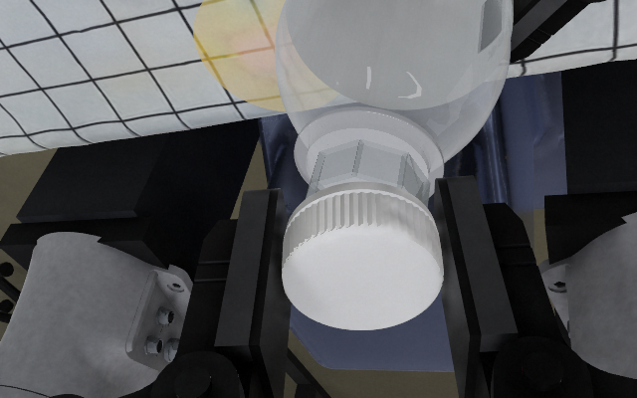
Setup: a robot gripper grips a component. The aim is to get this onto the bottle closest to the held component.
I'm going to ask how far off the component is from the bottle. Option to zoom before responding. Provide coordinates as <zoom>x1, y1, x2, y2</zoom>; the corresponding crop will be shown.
<zoom>220, 60, 490, 330</zoom>
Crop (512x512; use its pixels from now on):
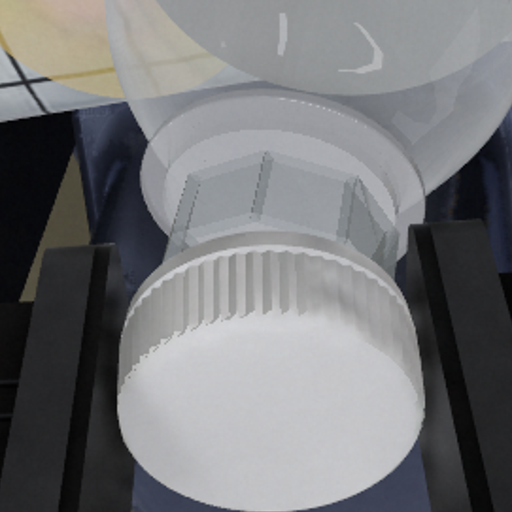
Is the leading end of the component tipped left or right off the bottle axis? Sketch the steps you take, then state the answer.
Leading end at (266, 335)
10 mm back along its center line: (269, 410)
If it were straight, that would be at (250, 418)
The difference has a component of 16.8 px right
At about 10.4 px/mm, that's 16.8 / 10.4 = 1.6 mm
Its rear end leans asin(1.6 / 10) = 9° that way, so its leading end points left
Answer: Left
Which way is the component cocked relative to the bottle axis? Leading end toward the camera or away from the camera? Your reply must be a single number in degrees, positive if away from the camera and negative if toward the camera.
10
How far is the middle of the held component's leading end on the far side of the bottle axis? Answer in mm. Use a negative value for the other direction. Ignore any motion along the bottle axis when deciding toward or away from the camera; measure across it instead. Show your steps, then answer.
Leading end at (266, 335), bottle at (271, 290)
Gap along the axis ≈ 3.8 mm
Pushed straight on, it lands at (272, 306)
Its miss has a component of 15.2 px away from the camera
Scale that way ≈ 5.73 px/mm
Offset = 15.2 / 5.73 = 2.7 mm
Answer: 2.7
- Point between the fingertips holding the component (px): (267, 342)
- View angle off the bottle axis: 53°
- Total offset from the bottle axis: 2.7 mm
